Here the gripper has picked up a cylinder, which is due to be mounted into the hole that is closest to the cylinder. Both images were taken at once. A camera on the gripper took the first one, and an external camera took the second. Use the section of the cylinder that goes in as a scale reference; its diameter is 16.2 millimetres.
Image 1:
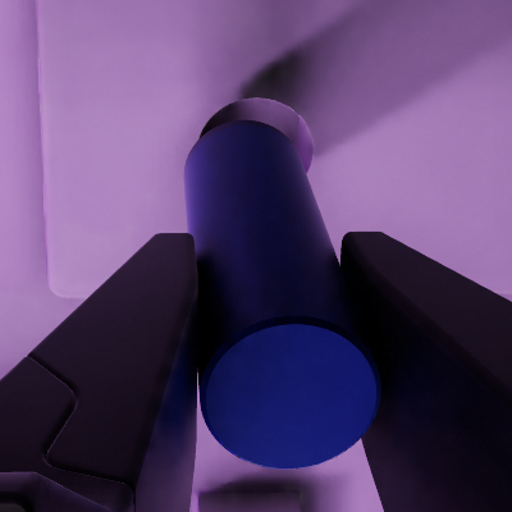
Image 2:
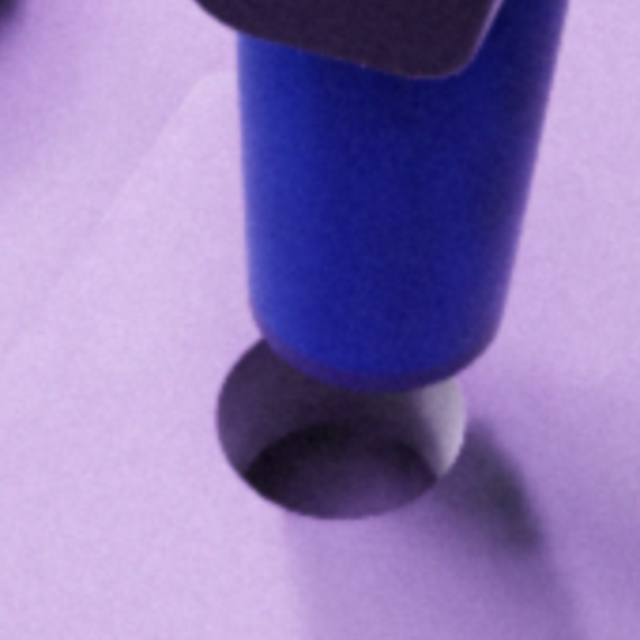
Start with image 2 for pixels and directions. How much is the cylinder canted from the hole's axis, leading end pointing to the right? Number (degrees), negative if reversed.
-1
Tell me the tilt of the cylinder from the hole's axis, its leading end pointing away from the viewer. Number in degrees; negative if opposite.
0
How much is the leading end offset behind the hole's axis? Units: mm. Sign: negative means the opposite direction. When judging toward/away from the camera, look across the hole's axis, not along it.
2
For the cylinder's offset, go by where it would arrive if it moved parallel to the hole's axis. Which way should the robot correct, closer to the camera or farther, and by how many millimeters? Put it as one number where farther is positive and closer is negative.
-2 mm
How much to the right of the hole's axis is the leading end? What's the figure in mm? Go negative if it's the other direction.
2
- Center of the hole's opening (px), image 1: (255, 152)
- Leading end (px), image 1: (243, 174)
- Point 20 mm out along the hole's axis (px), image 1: (269, 216)
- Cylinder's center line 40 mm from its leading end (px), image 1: (274, 342)
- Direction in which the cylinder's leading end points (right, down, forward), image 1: [-0.03, -0.31, 0.95]
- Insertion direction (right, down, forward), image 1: [-0.04, -0.33, 0.94]
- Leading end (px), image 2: (376, 292)
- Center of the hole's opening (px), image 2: (340, 411)
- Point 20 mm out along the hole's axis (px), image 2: (342, 205)
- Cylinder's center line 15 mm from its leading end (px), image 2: (390, 112)
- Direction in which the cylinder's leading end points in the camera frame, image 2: [-0.01, 0.47, 0.88]
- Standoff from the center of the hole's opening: 10 mm
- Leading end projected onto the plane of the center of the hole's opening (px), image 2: (372, 388)
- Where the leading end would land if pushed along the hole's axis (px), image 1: (237, 144)
